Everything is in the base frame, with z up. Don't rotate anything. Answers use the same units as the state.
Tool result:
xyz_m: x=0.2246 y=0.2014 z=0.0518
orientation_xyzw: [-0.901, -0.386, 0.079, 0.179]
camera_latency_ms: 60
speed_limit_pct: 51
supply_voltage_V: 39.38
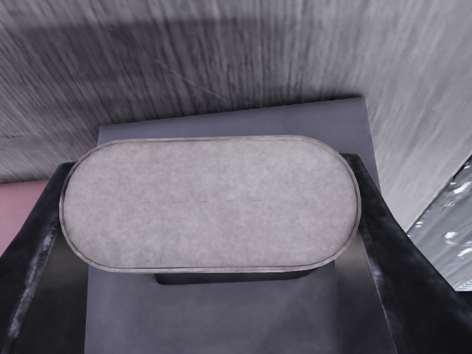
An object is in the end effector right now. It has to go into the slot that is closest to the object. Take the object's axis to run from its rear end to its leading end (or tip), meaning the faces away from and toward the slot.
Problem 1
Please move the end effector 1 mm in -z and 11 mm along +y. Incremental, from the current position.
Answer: x=0.0000 y=0.0110 z=-0.0010

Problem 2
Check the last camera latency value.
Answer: 60 ms
